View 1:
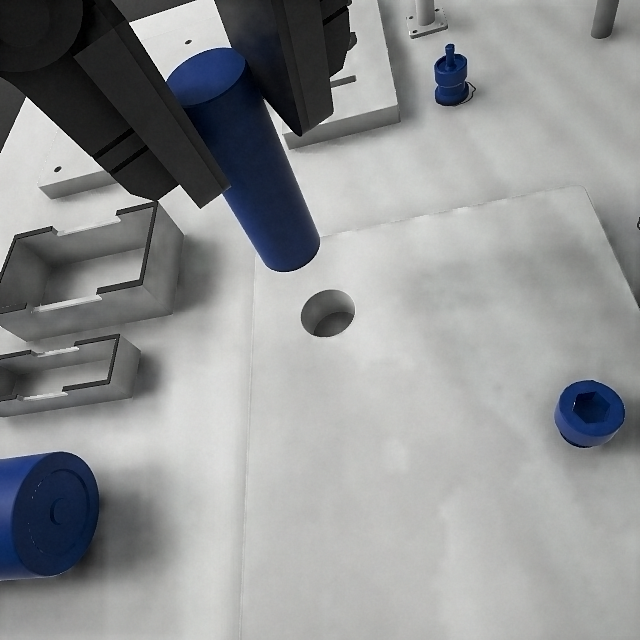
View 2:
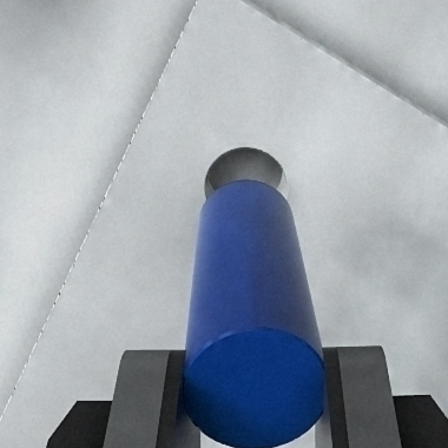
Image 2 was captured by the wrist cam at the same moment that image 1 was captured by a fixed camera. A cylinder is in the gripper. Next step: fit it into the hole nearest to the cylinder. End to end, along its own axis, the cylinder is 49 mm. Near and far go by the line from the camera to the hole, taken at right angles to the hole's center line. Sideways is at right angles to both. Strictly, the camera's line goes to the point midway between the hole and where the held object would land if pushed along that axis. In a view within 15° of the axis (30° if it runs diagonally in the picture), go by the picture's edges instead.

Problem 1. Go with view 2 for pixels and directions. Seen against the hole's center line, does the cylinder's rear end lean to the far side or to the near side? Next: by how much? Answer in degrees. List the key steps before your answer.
Leading end at (246, 225)
30 mm back along its center line: (251, 309)
If it were straight, that would be at (251, 307)
The difference has a component of 2.0 px to the far side
At about 6.8 px/mm, that's 2.0 / 6.8 = 0.3 mm
Its rear end leans asin(0.3 / 30) = 1° that way, so its leading end points to the near side
Final answer: far side, 1°
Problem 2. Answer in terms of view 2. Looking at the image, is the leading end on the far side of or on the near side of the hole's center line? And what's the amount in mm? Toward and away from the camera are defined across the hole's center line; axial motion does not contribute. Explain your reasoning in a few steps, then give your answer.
View 2: leading end at (246, 225), hole at (246, 188)
View 1: leading end at (290, 247), hole at (327, 312)
Let g be the gap along the axis, d the offset away from view 2's camera, and s the offset to the right in view 2
s ≈ -0.4 mm
In view 2 it looks 6.0 mm out along the axis: 0.31 g + 0.95 d = 6.0
In view 1 it looks 19.2 mm out along the axis: 0.57 g - 0.8 d + 0.18 s = 19.2
Solving: g = 29.3 mm, d = -3.2 mm
Final answer: near side, 3.2 mm
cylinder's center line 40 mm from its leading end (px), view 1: (225, 118)
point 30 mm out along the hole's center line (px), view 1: (298, 252)
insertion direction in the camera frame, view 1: [0.26, 0.50, 0.83]
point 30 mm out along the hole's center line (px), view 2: (250, 244)
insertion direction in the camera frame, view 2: [-0.07, -0.48, 0.87]
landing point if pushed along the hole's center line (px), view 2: (243, 173)
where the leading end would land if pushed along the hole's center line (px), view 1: (320, 306)
